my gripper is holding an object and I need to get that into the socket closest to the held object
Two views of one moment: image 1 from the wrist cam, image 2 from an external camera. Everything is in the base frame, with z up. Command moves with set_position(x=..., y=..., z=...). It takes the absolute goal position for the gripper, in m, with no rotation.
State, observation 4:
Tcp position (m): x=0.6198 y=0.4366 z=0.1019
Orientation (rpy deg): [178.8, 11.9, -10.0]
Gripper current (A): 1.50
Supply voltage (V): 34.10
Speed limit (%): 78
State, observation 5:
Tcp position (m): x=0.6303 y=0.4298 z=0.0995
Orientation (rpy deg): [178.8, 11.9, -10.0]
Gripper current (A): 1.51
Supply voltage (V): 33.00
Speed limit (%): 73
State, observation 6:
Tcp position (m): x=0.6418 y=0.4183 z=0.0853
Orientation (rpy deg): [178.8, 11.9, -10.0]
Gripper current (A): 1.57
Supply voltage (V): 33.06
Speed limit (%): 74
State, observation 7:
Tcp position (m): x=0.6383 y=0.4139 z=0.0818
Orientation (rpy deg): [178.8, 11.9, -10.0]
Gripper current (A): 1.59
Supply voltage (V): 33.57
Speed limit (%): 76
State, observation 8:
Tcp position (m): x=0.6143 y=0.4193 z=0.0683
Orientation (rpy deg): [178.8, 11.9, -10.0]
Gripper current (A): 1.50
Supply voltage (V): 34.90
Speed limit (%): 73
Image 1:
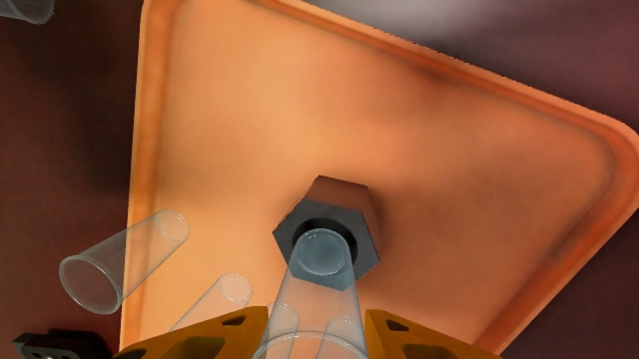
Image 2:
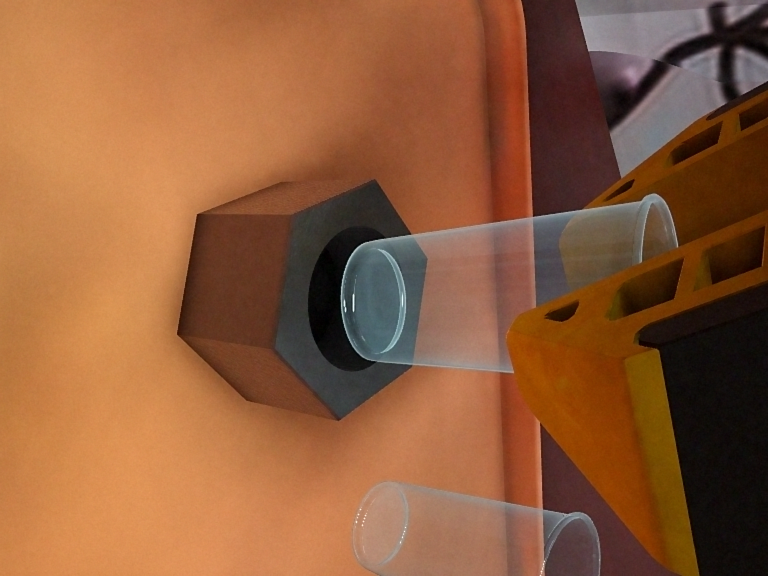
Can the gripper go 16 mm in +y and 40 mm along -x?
set_position(x=0.5743, y=0.4353, z=0.0683)
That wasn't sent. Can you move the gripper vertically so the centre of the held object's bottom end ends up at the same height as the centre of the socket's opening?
set_position(x=0.6143, y=0.4193, z=0.0645)
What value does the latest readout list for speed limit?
73%
